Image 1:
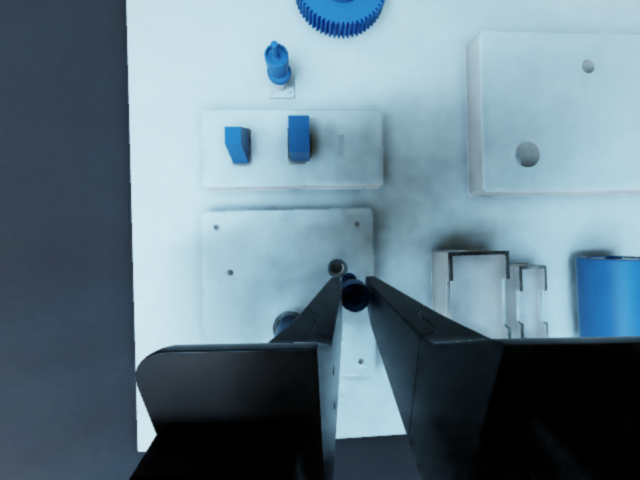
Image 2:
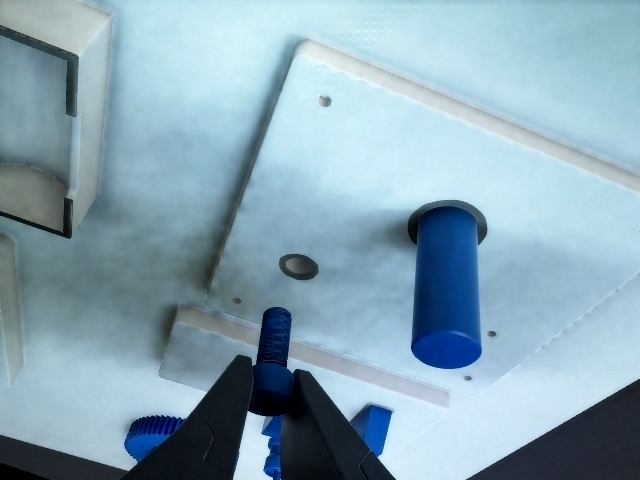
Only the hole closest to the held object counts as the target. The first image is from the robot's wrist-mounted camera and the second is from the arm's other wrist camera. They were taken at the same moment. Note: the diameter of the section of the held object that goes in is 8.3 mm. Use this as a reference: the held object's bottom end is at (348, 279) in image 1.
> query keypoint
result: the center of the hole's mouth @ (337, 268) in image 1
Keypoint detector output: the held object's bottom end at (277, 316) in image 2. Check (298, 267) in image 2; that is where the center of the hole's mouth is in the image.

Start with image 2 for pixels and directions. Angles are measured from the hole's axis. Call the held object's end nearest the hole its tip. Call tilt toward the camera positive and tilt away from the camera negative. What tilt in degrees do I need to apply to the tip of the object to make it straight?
+5.1°

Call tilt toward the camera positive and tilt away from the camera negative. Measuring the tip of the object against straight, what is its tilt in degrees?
-5.1°

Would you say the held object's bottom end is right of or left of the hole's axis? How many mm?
3 mm left

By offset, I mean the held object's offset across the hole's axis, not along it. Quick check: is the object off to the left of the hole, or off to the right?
It's off to the left.

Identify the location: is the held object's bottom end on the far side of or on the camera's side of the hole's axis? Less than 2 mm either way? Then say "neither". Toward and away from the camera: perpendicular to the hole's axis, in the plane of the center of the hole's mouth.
camera's side

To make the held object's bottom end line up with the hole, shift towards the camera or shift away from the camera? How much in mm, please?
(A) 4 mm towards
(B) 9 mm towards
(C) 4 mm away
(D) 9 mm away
C
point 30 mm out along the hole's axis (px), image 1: (344, 275)
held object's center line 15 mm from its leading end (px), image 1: (351, 288)
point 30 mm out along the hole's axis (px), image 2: (279, 347)
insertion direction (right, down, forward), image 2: [0.15, -0.73, 0.67]
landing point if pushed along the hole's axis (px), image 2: (292, 257)
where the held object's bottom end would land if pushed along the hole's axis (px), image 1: (342, 273)

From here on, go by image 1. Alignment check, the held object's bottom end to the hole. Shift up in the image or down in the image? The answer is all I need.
up

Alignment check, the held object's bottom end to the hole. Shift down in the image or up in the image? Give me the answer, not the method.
up

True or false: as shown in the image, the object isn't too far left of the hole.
True
